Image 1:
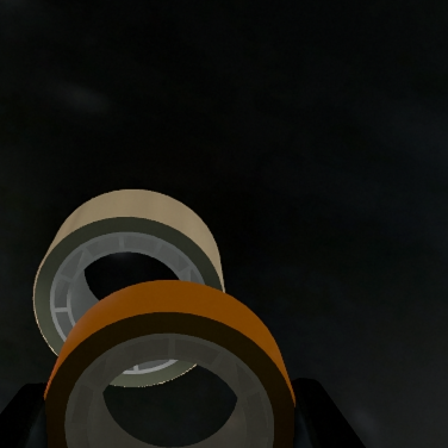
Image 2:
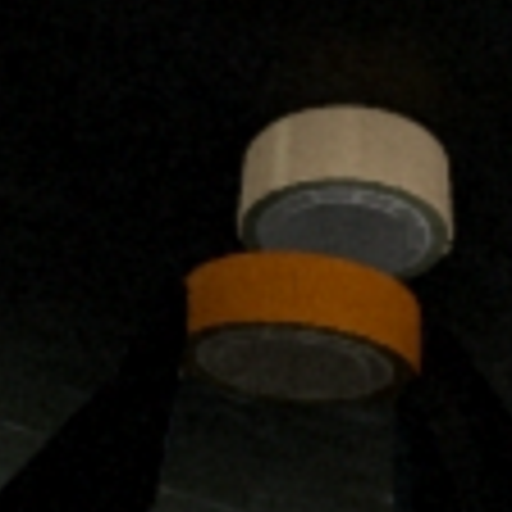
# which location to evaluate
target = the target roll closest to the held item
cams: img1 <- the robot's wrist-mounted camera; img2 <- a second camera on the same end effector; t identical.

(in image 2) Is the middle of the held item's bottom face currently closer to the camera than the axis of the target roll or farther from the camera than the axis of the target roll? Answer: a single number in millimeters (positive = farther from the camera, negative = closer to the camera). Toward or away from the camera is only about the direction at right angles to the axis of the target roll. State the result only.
-7
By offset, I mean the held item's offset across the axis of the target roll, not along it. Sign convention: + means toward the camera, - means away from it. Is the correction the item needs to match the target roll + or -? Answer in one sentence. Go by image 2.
The correction is -.
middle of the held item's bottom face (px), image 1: (170, 387)
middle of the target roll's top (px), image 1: (128, 305)
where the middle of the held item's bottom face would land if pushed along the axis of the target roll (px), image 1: (172, 328)
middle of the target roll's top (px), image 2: (342, 237)
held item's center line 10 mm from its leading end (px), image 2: (293, 354)
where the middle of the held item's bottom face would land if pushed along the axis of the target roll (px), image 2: (302, 215)
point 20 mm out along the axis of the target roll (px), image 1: (119, 362)
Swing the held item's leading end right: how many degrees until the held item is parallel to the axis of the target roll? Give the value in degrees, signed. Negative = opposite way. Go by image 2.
-1.2
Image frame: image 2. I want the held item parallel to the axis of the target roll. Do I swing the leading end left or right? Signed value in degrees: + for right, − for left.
-1.2
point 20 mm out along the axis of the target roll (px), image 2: (339, 326)
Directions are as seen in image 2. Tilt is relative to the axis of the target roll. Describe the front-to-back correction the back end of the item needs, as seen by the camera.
Leaning toward the camera
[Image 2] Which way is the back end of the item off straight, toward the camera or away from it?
Away from the camera, by 4.6°.
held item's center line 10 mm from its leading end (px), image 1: (169, 421)
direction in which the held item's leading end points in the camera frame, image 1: [0.03, -0.19, 0.98]
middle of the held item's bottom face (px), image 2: (297, 303)
